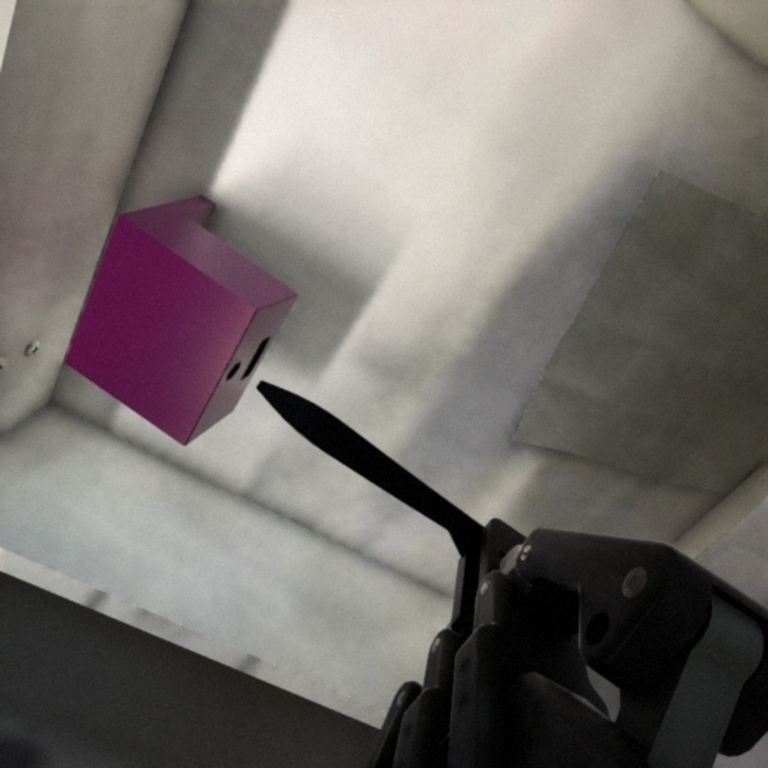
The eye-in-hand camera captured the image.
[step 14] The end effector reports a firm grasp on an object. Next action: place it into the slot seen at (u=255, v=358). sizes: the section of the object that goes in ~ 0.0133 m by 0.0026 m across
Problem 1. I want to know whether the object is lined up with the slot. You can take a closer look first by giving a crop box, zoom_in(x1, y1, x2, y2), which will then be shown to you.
zoom_in(190, 290, 370, 470)
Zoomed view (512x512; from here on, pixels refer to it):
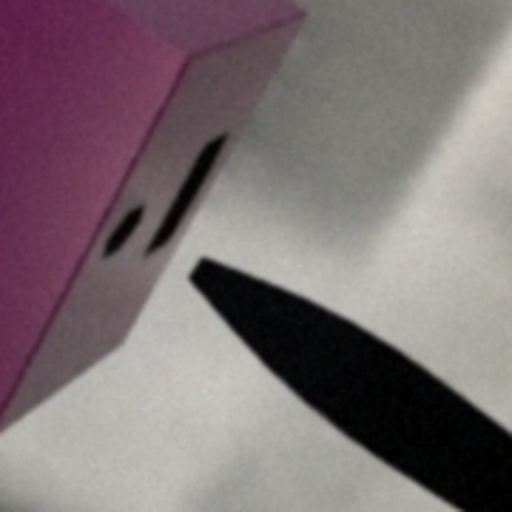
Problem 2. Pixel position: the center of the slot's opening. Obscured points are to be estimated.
(187, 194)
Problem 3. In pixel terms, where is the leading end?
(195, 267)
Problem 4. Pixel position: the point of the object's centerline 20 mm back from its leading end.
(320, 352)
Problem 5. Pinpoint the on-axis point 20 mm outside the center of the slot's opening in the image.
(310, 280)
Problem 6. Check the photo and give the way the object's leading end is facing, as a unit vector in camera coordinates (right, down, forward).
[-0.83, -0.56, 0.05]
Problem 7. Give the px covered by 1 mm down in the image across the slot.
7.6
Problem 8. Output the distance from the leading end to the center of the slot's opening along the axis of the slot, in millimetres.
6.8
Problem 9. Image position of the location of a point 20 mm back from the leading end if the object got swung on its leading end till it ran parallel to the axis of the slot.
(320, 353)
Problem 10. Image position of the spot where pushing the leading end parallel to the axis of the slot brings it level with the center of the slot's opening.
(153, 237)
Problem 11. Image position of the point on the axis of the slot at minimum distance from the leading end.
(229, 223)
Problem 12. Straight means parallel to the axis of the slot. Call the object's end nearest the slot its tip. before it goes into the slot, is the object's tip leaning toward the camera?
no
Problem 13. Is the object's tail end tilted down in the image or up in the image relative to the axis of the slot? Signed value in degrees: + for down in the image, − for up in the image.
0
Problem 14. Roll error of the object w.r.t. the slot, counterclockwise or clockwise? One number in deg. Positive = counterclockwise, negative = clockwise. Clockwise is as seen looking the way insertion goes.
-22
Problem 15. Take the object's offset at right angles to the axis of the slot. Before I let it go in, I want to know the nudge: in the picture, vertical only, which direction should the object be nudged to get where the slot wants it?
Up
